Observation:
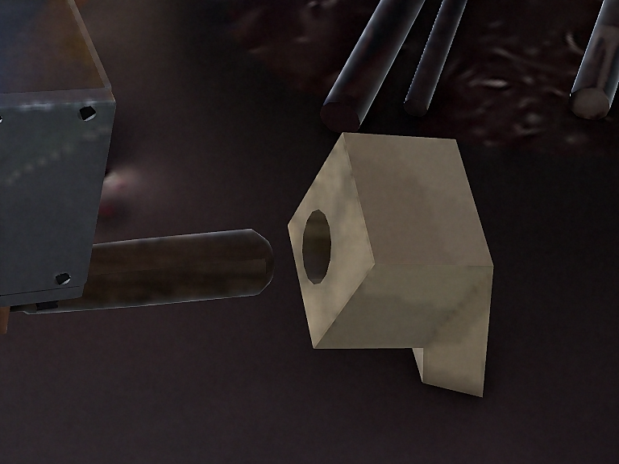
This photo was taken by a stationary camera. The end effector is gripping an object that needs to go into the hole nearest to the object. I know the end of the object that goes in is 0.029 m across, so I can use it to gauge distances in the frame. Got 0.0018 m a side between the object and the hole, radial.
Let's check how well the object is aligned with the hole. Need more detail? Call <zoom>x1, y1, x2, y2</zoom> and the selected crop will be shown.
<zoom>20, 80, 390, 450</zoom>
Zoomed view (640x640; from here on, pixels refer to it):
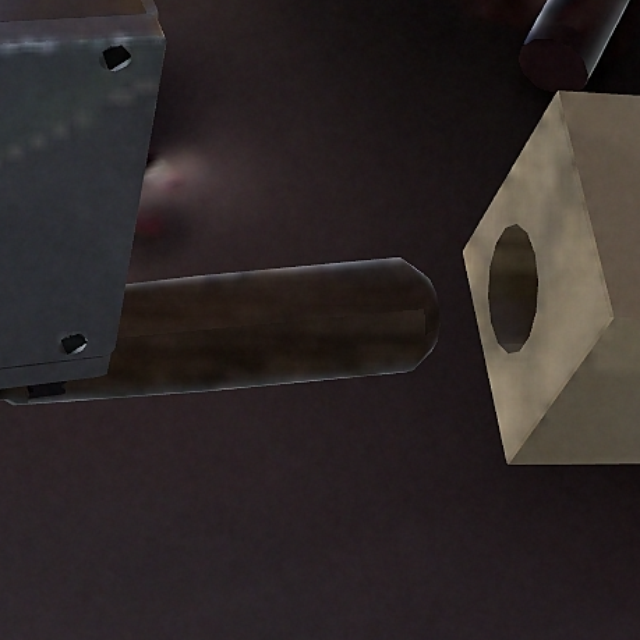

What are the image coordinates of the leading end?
x=423, y=312

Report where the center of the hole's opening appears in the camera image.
x=512, y=288

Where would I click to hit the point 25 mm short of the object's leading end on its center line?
x=330, y=321

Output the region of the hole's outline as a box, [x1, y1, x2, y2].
[488, 225, 538, 352]

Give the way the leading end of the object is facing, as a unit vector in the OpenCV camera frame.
[0.90, -0.08, 0.43]

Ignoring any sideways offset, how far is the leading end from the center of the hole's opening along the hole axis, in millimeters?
19.5 mm

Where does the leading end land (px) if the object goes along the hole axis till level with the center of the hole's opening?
x=495, y=314

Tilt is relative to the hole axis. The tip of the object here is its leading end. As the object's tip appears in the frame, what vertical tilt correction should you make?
Tip tilted down

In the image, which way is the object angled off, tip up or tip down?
Tip up

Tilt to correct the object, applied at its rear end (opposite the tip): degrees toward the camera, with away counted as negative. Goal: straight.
-3.4°

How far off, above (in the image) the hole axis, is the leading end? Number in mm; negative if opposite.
-6.5

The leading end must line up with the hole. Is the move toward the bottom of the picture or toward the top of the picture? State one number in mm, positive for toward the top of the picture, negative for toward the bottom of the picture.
6.5

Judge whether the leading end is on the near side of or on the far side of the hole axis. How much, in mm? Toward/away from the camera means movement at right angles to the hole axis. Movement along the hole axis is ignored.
10.7 mm to the far side
